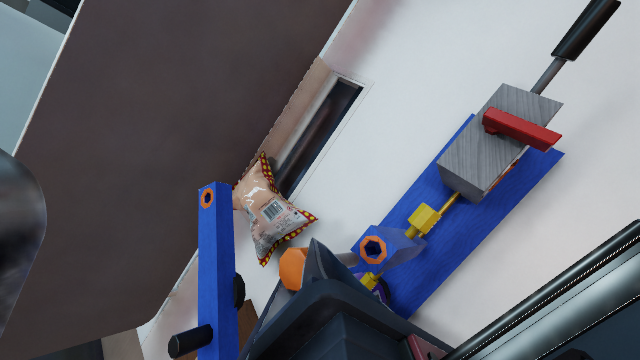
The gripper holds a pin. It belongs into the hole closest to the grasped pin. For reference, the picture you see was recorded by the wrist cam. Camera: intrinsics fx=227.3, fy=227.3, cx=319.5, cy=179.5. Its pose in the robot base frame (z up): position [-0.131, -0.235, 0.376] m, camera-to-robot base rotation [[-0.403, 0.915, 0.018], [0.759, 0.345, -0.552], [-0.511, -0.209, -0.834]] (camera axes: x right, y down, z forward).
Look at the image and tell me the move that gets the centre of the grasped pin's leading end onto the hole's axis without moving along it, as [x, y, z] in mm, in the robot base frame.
[-11.2, 7.0, 0.0]
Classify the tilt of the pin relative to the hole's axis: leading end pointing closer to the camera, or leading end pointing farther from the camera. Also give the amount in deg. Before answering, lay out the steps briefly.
If it were straight, the pin would be seen about 23° from end-on
It's seen about 27° from end-on
Its rear end leans 27 - 23 = 4° farther from the camera, so its leading end points closer to the camera
Answer: closer, 4°
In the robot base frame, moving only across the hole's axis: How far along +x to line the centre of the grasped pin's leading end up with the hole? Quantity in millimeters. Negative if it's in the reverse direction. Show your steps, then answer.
Move down in the image ≈ -4.2 mm, along [0.77, 0.63, 0.00]
Move farther from the camera ≈ -12.5 mm, along [0.63, -0.77, 0.00]
x: -4.2 × 0.77 + -12.5 × 0.63 = -11.1 mm
Answer: -11.1
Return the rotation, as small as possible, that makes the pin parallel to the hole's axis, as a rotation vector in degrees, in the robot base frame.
[-4, -2, 0]
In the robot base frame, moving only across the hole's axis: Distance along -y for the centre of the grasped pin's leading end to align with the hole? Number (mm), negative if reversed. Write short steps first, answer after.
Move down in the image ≈ -4.2 mm, along [0.77, 0.63, 0.00]
Move farther from the camera ≈ -12.5 mm, along [0.63, -0.77, 0.00]
y: -4.2 × 0.63 + -12.5 × -0.77 = 7.0 mm
Answer: -7.0
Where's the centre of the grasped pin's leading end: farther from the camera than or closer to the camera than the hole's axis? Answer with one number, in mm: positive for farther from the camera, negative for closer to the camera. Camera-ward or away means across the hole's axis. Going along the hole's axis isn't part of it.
12.5
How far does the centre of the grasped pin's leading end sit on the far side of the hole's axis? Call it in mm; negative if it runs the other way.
12.5
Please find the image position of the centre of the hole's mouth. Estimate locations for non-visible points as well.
(372, 249)
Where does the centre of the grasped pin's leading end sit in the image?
(355, 258)
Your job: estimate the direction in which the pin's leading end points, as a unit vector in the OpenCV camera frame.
[0.57, 0.20, 0.79]
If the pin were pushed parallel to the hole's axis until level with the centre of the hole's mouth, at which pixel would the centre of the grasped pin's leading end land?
(358, 258)
